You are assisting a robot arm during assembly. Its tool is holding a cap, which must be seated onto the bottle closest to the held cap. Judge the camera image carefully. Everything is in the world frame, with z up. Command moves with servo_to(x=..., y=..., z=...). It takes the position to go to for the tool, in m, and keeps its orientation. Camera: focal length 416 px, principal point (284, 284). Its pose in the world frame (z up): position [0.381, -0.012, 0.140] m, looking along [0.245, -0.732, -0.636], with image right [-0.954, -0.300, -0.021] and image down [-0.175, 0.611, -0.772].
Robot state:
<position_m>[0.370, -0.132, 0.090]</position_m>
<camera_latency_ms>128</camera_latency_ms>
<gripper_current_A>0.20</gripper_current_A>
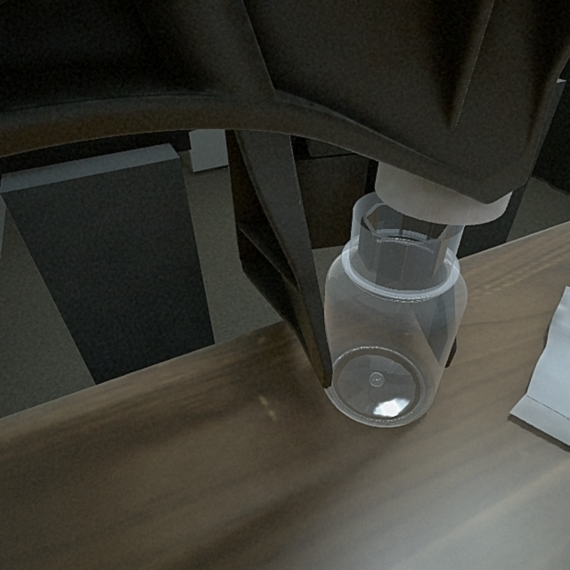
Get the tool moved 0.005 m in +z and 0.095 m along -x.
servo_to(x=0.275, y=-0.132, z=0.095)
